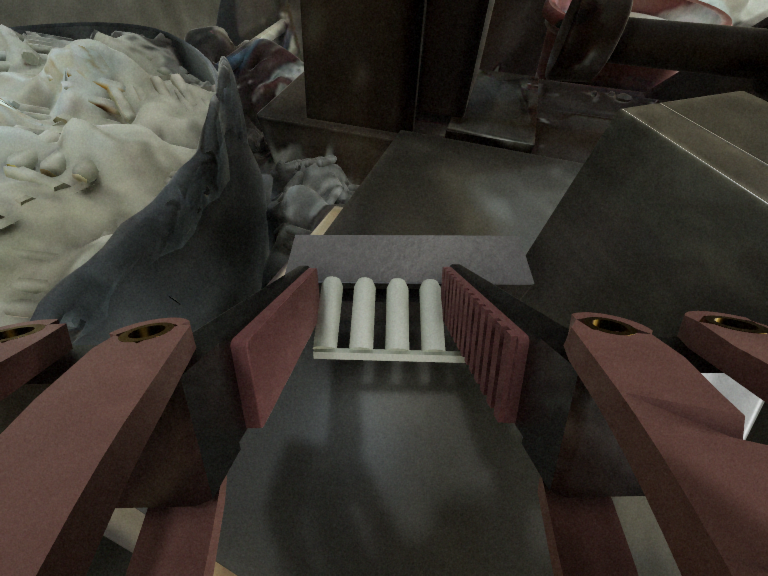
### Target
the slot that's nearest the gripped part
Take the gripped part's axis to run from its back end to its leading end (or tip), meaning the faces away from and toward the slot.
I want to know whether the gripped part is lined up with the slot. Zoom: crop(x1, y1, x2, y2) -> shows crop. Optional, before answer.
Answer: crop(190, 200, 450, 460)
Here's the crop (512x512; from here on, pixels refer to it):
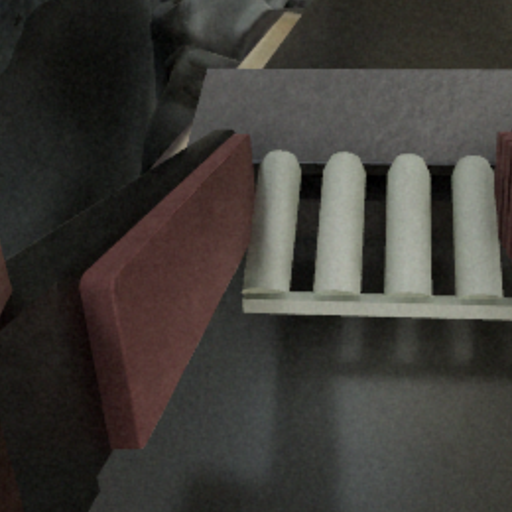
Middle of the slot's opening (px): (374, 188)
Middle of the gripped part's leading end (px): (377, 159)
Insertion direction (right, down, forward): [0.02, -0.85, 0.53]
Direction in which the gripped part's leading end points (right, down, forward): [0.03, -0.90, 0.43]
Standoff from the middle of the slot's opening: 0.16 cm
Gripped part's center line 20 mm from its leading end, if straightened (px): (373, 249)

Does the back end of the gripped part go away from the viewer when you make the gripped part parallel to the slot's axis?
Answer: No

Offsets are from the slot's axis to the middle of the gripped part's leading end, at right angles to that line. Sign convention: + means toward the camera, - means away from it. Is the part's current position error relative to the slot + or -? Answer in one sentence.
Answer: The error is +.

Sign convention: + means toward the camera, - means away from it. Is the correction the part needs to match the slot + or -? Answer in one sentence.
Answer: The correction is -.
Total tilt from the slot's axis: 6°
